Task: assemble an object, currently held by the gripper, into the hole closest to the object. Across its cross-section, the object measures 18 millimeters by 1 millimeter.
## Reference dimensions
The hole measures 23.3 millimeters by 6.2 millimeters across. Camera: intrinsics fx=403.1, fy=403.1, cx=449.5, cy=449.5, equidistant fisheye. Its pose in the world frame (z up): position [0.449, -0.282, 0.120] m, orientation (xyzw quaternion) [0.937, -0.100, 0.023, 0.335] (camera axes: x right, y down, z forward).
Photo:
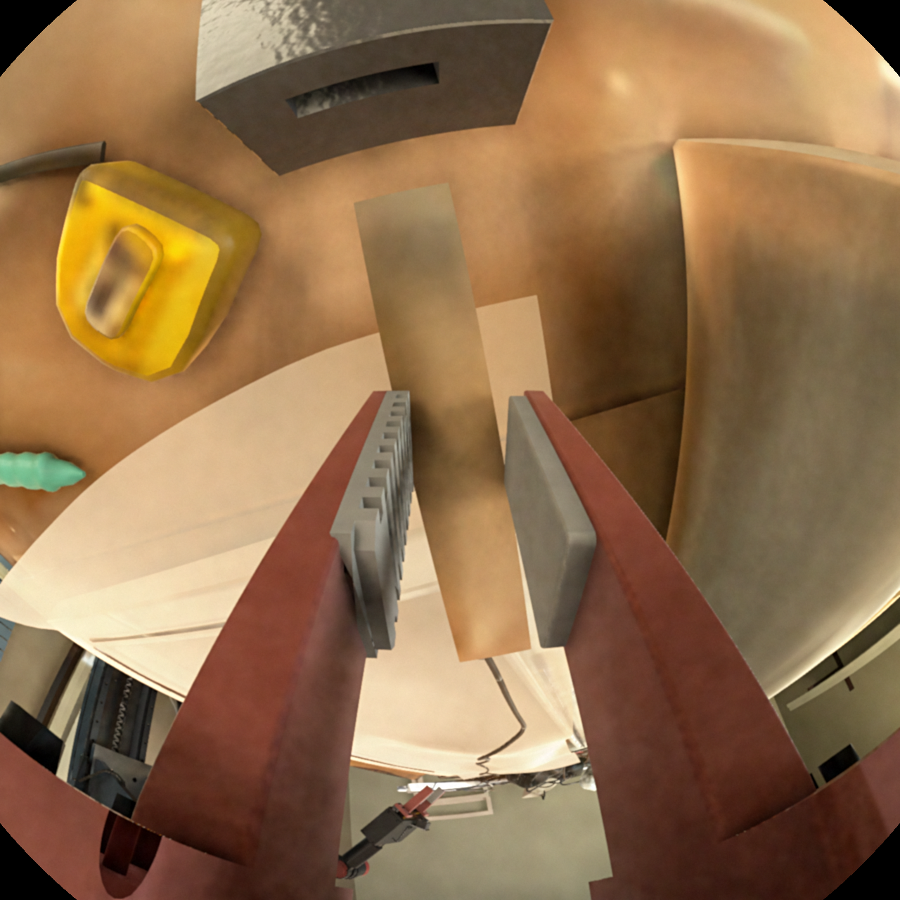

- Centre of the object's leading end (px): (400, 192)
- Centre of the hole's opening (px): (363, 87)
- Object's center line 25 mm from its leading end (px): (426, 316)
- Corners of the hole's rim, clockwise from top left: (284, 99), (438, 61), (439, 83), (297, 118)
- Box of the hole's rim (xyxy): [284, 61, 439, 118]
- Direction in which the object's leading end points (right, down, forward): [-0.20, -0.95, -0.25]
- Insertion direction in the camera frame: [-0.20, -0.95, -0.25]
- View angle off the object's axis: 67 degrees
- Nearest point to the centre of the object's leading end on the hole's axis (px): (376, 150)
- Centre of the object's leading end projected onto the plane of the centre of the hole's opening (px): (389, 138)
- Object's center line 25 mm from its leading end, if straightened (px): (427, 316)
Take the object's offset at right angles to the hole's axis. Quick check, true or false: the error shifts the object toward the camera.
False
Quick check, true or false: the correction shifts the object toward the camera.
True
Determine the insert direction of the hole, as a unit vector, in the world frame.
[0.00, 0.91, -0.42]
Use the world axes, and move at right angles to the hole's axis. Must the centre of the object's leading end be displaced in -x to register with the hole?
Yes
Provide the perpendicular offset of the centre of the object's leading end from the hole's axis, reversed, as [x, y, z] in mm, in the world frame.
[-1.9, 7.9, 17.3]
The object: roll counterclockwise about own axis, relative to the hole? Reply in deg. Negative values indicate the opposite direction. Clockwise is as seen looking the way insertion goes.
0
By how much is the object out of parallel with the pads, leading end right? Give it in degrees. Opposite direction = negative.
-11
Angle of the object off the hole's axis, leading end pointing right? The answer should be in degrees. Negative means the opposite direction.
0
